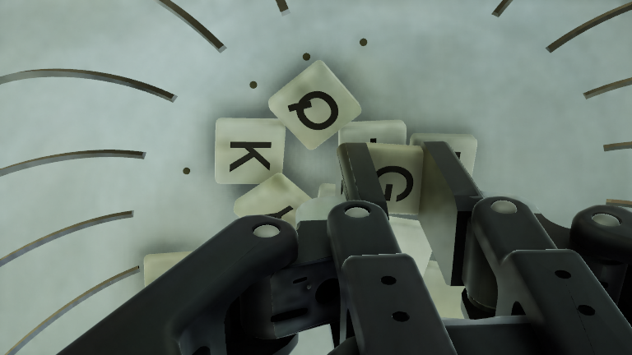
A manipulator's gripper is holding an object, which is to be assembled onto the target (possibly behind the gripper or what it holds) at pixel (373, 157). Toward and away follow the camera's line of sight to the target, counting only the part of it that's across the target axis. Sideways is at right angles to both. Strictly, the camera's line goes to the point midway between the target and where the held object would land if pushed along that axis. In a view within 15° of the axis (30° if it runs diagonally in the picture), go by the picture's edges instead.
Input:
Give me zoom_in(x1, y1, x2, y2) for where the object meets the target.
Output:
zoom_in(290, 50, 450, 210)
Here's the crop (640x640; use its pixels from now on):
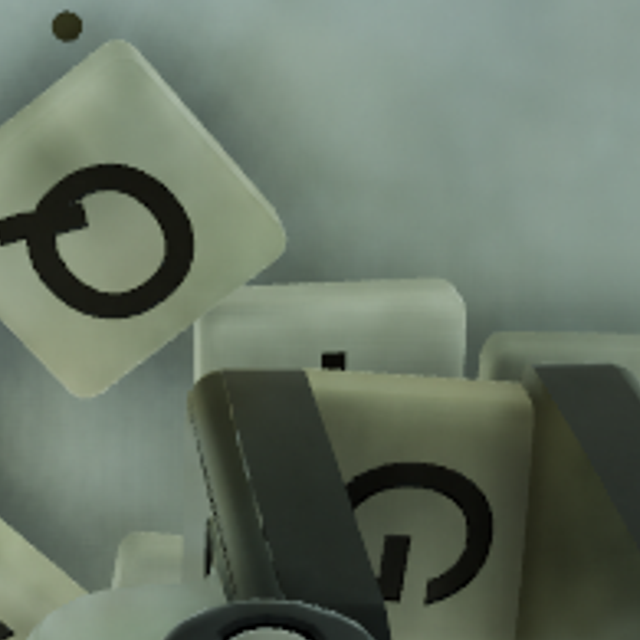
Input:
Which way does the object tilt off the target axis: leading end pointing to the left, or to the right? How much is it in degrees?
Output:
0.8° right
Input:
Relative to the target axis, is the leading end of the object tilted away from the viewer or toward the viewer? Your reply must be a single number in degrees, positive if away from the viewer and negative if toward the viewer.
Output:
-0.3
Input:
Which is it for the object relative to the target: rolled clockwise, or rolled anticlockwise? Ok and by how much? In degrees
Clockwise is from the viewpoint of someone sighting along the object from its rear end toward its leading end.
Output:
6.8° clockwise
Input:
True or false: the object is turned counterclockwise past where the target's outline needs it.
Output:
False
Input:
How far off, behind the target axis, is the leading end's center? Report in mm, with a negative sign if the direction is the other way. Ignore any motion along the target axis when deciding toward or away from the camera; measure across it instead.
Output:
+1.8
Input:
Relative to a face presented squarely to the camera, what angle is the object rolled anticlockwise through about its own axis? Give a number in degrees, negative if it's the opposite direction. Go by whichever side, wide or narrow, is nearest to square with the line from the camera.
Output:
-28.3
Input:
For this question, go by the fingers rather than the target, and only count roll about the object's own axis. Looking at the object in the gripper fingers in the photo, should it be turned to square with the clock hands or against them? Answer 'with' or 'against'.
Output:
against
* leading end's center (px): [396, 500]
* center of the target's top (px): [333, 428]
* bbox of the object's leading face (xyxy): [240, 362, 557, 631]
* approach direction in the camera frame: [-0.09, -0.43, 0.90]
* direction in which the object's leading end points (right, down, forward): [-0.07, -0.44, 0.90]
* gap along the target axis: 10.5 mm
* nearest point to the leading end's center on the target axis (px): [358, 490]
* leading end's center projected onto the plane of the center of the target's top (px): [368, 438]
